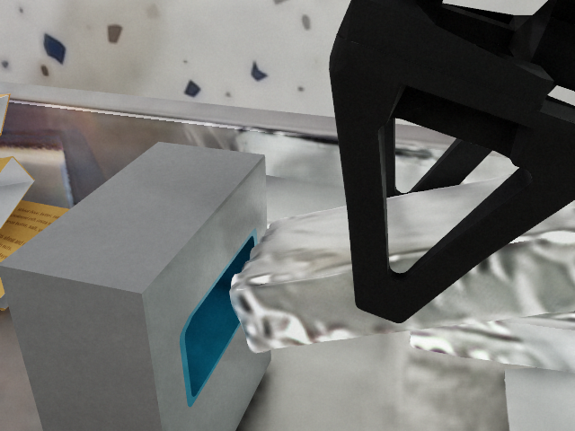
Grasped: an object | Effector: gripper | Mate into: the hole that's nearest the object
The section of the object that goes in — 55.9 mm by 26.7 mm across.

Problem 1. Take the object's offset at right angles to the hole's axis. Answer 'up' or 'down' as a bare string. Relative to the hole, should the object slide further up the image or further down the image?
down
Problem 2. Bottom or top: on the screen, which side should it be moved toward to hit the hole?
bottom
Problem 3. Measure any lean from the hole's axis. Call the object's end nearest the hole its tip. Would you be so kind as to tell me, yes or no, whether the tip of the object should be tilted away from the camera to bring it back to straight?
No
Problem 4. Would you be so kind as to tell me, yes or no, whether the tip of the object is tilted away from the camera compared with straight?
Yes
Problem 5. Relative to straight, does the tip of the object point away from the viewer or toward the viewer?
away
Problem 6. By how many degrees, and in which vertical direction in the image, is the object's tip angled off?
18° down
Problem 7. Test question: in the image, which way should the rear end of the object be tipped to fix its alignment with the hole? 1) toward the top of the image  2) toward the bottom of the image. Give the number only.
2
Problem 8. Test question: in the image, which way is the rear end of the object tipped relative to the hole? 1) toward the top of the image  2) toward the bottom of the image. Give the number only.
1
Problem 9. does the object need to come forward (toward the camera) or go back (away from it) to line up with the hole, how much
forward, 6 mm
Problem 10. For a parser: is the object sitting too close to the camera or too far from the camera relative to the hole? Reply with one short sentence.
It is too far from the camera.
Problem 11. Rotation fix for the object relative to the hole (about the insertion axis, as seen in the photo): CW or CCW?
CCW
